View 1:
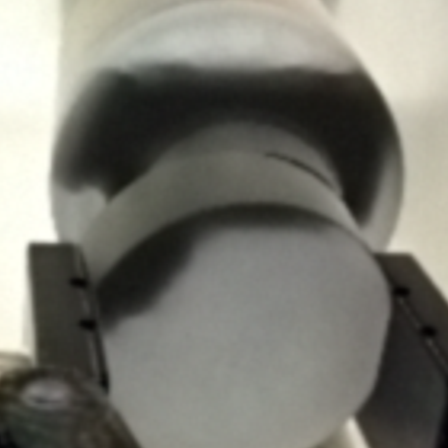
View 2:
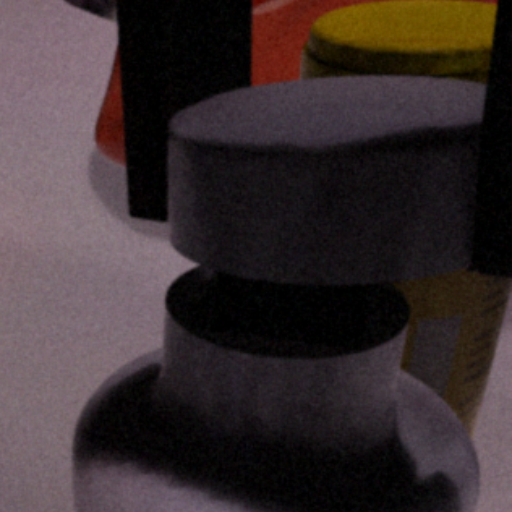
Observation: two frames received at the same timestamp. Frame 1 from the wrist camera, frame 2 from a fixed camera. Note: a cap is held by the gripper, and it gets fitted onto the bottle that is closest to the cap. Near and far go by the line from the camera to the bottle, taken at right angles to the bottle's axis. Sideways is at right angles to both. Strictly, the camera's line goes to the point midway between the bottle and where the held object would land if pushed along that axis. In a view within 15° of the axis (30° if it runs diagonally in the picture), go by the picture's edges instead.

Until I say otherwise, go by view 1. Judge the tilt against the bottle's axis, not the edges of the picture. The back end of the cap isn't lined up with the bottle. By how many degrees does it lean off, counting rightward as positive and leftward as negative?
+4.0°
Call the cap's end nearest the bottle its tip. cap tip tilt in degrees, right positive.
-4.0
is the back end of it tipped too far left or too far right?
right
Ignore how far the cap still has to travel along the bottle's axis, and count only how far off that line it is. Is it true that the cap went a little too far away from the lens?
No
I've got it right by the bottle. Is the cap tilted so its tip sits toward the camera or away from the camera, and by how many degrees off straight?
Tip toward the camera, 4.1°
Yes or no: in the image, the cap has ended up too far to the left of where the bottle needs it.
Yes
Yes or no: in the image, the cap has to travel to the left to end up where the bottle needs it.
No
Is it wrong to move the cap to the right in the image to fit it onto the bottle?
No
